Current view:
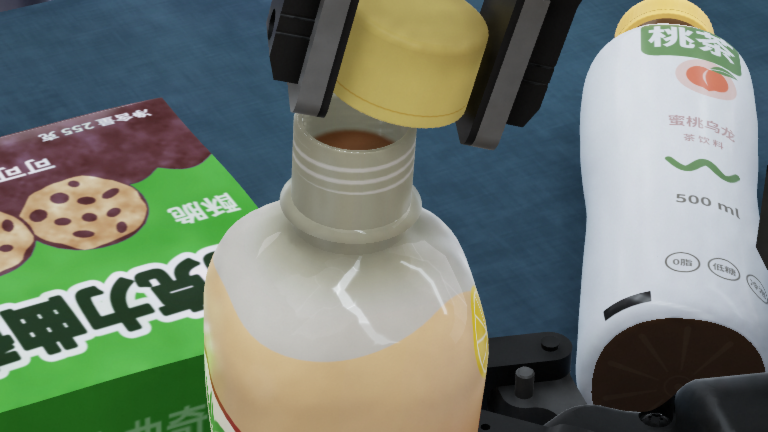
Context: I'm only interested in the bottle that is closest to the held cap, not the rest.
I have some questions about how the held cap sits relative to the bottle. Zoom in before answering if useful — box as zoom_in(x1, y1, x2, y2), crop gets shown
zoom_in(220, 0, 530, 310)
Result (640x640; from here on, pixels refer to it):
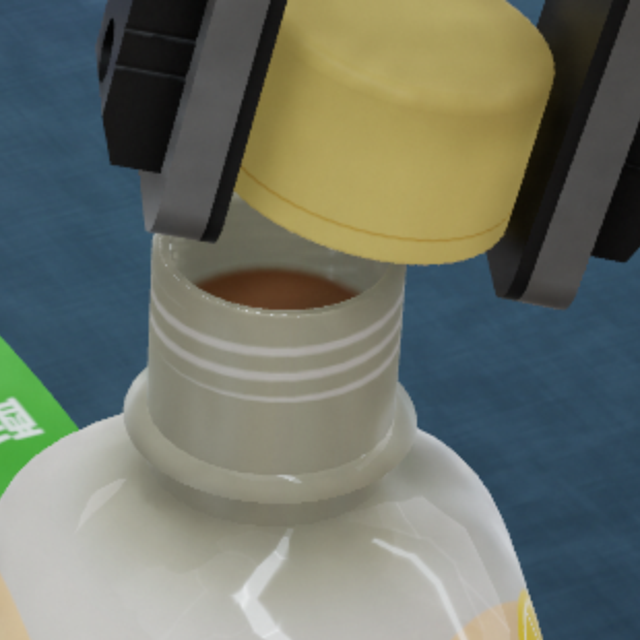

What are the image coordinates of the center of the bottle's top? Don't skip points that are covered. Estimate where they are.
(279, 246)

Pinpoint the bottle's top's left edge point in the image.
(151, 239)

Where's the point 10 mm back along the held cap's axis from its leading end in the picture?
(386, 96)

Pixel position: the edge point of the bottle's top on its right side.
(408, 253)

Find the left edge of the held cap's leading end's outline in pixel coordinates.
(210, 144)

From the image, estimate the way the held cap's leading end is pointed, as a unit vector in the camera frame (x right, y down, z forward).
[-0.26, 0.82, 0.51]

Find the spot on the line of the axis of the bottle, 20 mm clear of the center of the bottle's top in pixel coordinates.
(288, 75)

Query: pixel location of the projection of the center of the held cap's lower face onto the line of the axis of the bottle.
(283, 174)

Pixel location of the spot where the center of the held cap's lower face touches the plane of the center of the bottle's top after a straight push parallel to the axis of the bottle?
(355, 254)

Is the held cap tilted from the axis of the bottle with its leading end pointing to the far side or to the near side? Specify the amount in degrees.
Near side, 3°

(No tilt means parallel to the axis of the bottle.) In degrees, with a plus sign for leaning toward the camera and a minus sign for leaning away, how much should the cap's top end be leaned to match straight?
+3°

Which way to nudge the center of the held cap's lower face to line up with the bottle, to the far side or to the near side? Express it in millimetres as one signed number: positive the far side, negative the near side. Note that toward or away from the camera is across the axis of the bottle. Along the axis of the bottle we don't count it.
0.6

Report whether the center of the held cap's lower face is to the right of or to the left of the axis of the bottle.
Right

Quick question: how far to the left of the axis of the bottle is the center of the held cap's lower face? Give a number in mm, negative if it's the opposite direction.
-7.7

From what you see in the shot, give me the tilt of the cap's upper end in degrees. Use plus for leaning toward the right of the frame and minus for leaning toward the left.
12°

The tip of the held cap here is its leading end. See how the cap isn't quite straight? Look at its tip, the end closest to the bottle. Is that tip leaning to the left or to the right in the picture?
Left
